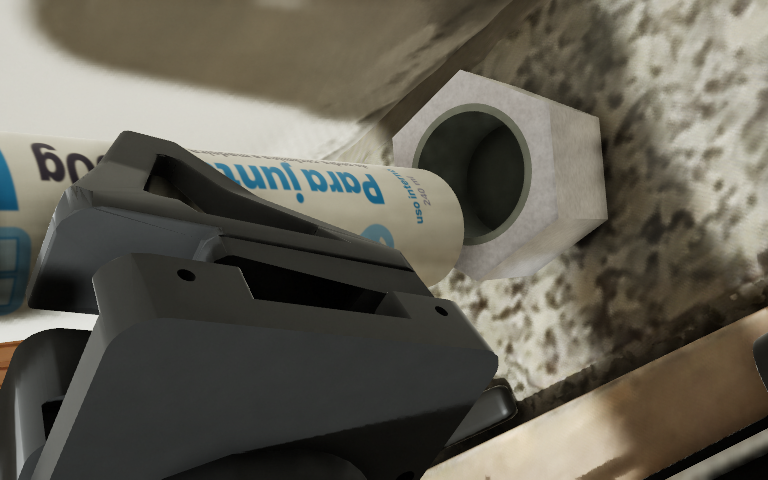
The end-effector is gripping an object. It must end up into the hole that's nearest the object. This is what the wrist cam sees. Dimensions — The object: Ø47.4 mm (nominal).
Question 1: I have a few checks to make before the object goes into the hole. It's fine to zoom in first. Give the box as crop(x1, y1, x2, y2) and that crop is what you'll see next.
crop(180, 0, 600, 420)
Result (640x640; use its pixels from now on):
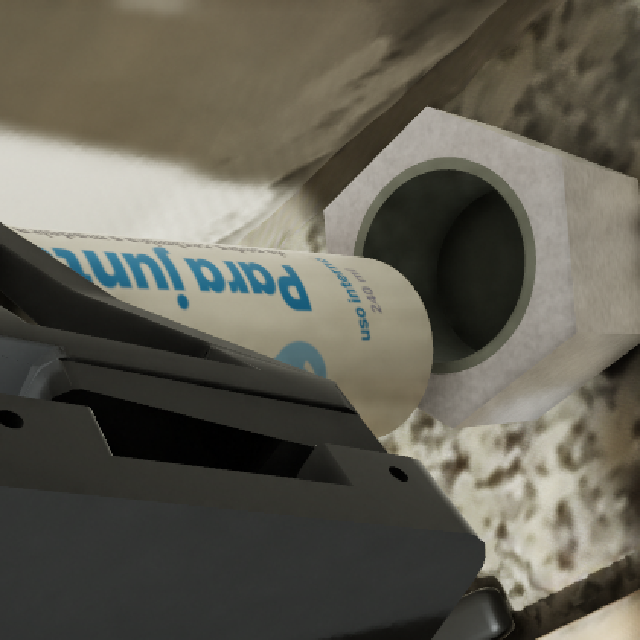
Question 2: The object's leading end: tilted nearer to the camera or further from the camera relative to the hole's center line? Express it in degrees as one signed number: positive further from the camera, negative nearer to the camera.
0
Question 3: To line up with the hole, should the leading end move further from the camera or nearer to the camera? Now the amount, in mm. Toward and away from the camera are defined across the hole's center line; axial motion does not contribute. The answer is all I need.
nearer, 16 mm
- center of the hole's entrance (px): (438, 266)
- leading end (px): (355, 349)
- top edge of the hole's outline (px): (443, 169)
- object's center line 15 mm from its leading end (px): (318, 349)
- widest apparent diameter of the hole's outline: 193 px
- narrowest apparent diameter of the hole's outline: 162 px
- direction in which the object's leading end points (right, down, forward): [0.63, -0.02, 0.78]
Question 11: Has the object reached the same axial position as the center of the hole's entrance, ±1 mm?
no
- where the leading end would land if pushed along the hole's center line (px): (382, 349)
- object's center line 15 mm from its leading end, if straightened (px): (318, 349)
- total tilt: 0°
